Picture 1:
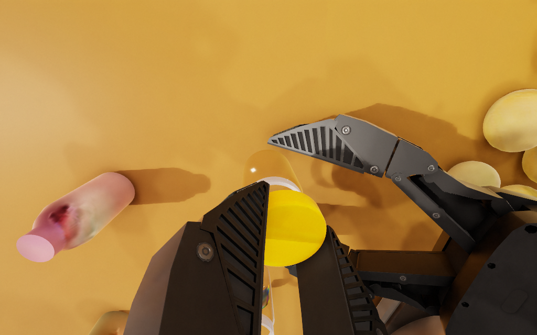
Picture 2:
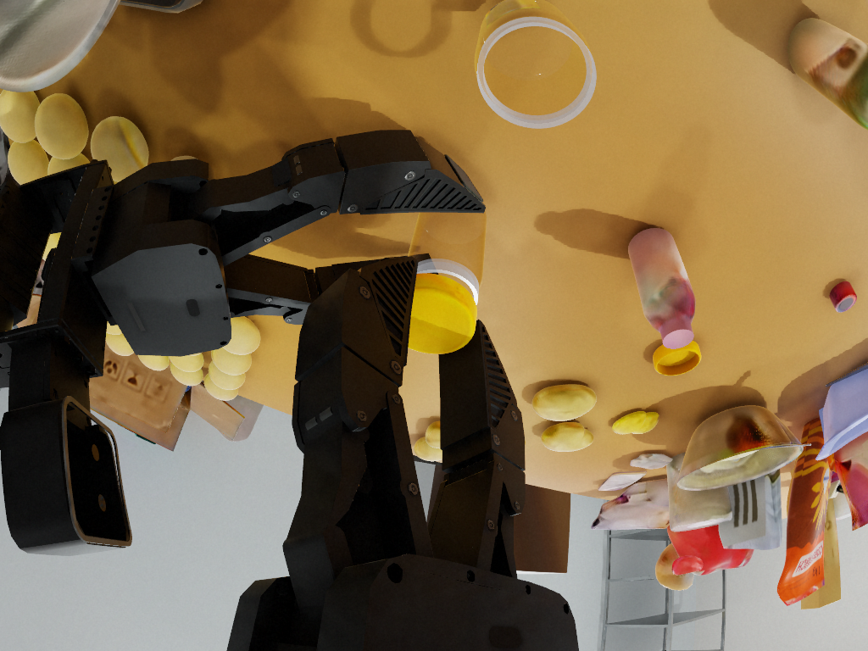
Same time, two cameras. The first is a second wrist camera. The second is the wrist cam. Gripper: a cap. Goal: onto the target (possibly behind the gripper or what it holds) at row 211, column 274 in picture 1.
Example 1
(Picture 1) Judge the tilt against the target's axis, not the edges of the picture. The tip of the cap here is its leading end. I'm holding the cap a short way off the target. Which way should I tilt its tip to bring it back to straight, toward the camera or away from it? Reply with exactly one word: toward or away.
away

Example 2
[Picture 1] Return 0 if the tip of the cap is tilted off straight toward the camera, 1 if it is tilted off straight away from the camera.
0

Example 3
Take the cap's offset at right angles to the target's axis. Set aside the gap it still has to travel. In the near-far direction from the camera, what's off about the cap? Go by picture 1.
It's too far from the camera.

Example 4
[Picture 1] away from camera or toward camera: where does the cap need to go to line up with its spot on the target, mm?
toward camera, 2.3 mm

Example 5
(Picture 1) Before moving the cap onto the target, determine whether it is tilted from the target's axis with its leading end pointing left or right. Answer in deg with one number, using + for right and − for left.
-1.0

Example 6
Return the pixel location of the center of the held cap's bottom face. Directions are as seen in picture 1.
[281, 222]

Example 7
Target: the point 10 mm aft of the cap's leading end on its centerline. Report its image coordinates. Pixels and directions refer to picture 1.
[284, 235]

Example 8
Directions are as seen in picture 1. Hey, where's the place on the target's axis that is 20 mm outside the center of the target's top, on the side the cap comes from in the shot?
[277, 232]

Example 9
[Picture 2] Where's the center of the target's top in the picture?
[439, 296]

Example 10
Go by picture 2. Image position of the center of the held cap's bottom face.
[431, 307]

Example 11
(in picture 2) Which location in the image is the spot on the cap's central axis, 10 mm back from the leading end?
[427, 322]

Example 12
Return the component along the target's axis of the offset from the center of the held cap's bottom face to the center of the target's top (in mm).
9.1

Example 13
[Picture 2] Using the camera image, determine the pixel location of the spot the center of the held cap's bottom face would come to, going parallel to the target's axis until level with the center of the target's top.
[434, 293]

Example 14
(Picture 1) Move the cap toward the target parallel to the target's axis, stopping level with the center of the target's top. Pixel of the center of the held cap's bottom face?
[279, 213]
